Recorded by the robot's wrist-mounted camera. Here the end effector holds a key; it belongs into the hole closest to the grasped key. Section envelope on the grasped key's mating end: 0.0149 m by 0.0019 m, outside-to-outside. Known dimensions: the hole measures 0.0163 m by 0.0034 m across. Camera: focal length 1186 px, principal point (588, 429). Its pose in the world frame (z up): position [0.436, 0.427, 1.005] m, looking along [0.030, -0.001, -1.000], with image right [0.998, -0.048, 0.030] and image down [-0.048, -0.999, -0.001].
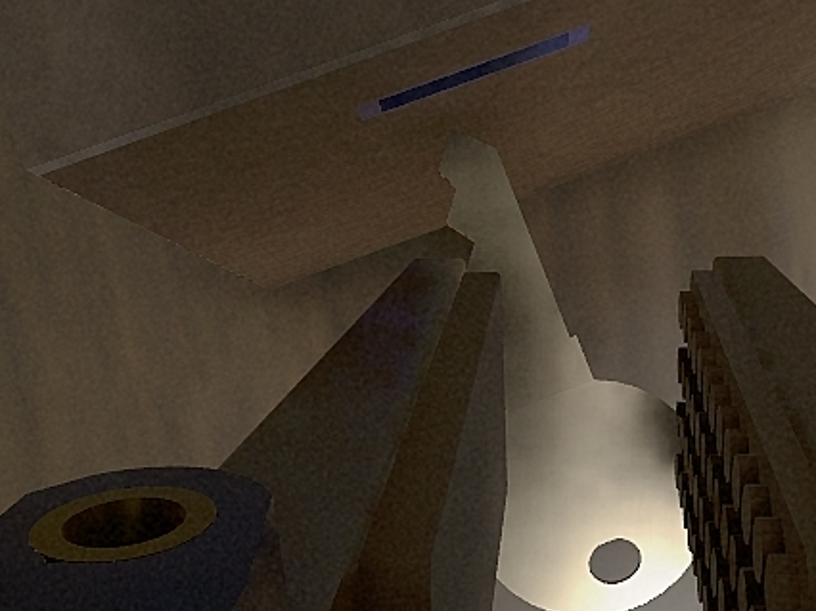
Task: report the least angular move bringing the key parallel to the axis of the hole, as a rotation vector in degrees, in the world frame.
[0, 0, 0]
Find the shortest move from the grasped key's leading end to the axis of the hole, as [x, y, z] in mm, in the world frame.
[2.8, 0.9, 9.7]
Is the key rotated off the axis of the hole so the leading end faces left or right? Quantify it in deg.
0°
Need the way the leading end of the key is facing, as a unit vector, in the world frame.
[-0.30, 0.95, 0.01]
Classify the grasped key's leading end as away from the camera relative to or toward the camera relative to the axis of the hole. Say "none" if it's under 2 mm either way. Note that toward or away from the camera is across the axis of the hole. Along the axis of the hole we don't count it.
Away
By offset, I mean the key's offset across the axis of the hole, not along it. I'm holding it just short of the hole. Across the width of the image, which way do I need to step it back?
To the right.
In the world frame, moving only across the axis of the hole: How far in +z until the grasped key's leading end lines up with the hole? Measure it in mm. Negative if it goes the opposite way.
9.7
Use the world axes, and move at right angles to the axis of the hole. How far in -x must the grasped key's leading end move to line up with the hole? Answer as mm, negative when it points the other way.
-2.8
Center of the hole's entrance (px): (474, 73)
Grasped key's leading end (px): (455, 130)
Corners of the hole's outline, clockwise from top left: (376, 101), (568, 32), (568, 46), (382, 112)
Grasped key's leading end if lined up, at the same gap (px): (479, 88)
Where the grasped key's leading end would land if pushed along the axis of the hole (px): (450, 116)
